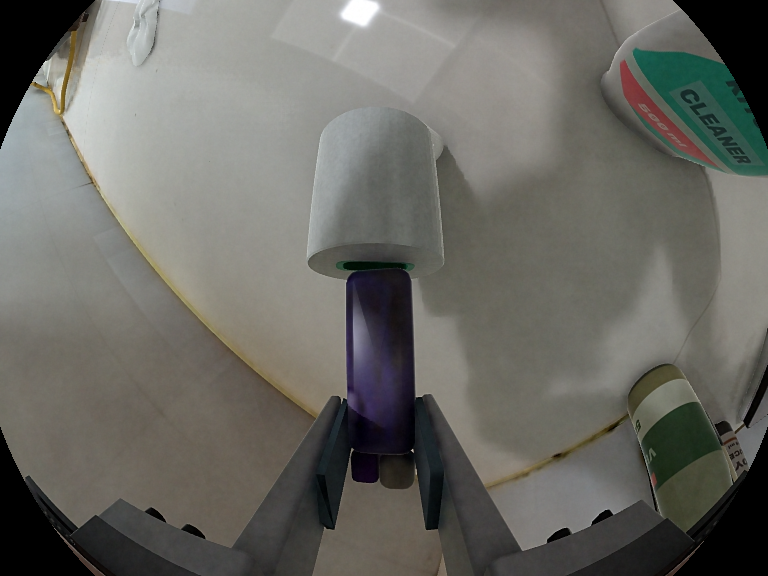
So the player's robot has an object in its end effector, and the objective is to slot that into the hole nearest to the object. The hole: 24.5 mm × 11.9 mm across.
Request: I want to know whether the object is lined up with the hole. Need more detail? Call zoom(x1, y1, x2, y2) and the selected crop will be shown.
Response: zoom(210, 240, 490, 520)
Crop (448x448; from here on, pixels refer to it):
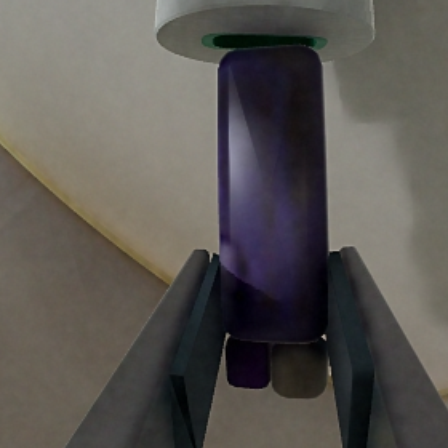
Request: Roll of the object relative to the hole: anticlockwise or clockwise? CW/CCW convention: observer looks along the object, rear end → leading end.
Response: anticlockwise
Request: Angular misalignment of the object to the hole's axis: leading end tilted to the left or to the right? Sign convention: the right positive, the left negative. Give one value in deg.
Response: -1.0
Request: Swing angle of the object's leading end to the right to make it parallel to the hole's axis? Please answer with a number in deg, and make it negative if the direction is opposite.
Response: 1.0
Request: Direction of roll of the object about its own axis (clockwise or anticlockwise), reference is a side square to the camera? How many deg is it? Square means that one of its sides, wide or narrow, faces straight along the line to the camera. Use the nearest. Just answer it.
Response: 11.3 degrees anticlockwise
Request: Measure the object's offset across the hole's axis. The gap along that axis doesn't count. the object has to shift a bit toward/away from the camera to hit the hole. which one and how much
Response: away, 3.5 mm
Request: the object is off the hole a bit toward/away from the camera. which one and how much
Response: toward, 3.5 mm
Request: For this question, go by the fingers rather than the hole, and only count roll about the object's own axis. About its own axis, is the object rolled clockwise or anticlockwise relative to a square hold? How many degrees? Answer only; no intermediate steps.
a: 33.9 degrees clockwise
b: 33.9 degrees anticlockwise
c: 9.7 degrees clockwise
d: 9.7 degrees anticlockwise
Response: d
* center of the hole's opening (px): (264, 43)
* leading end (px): (270, 48)
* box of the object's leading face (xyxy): [225, 40, 314, 55]
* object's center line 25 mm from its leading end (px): (272, 159)
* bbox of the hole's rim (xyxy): [212, 34, 316, 50]
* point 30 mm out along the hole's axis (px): (264, 172)
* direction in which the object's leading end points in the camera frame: [-0.02, -0.98, 0.21]
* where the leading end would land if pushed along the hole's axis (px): (270, 38)
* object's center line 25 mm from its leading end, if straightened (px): (270, 159)
